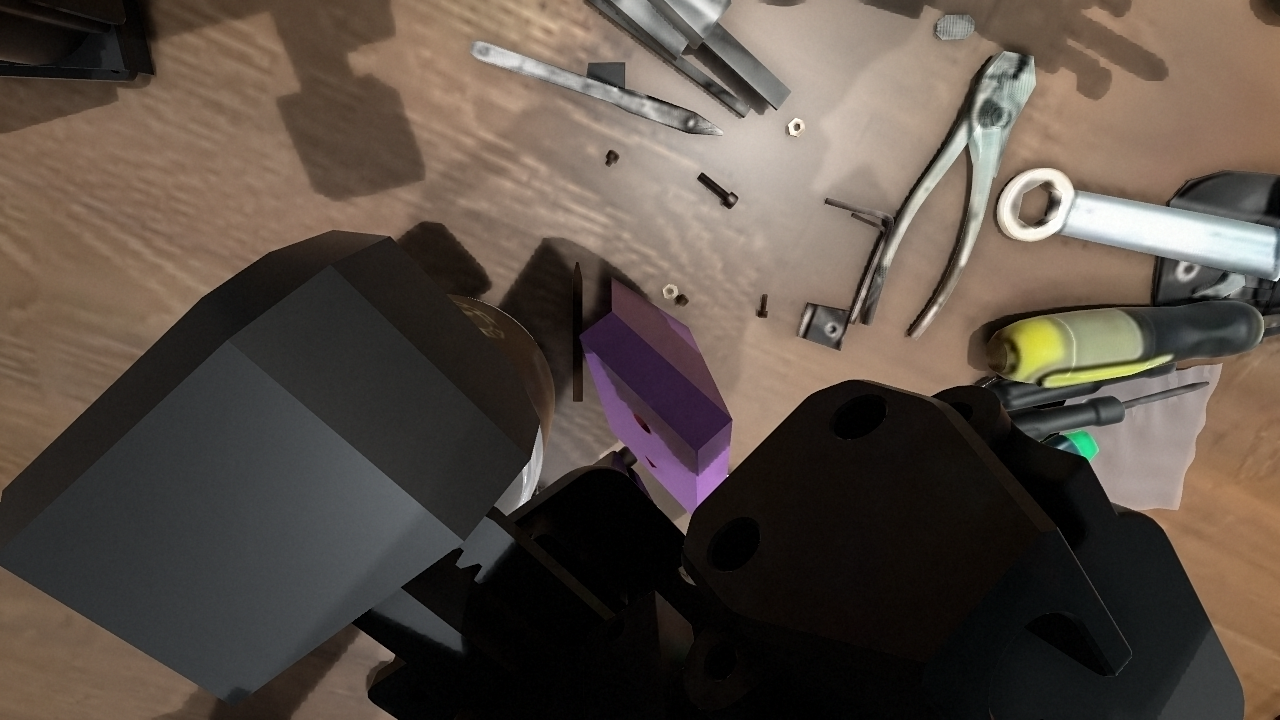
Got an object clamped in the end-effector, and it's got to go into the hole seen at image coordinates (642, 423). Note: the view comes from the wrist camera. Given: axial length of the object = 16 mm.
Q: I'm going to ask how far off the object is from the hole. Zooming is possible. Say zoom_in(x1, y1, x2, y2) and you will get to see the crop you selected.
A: zoom_in(570, 370, 690, 490)
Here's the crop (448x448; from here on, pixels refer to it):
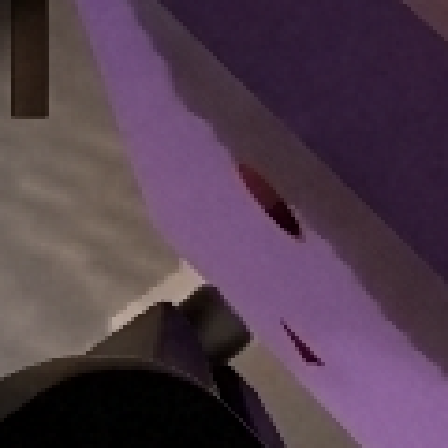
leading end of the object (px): (232, 308)
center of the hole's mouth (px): (269, 200)
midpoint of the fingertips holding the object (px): (148, 370)
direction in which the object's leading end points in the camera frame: [0.77, -0.64, 0.07]
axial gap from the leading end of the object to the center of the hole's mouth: 12.3 mm
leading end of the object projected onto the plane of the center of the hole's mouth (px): (335, 220)
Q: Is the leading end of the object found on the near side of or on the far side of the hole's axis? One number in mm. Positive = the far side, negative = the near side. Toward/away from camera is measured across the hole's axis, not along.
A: -15.7
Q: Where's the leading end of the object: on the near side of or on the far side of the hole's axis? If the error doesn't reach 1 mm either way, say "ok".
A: near side
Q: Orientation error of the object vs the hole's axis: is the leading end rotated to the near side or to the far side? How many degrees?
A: 12° to the near side
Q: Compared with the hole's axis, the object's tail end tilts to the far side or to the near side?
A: far side
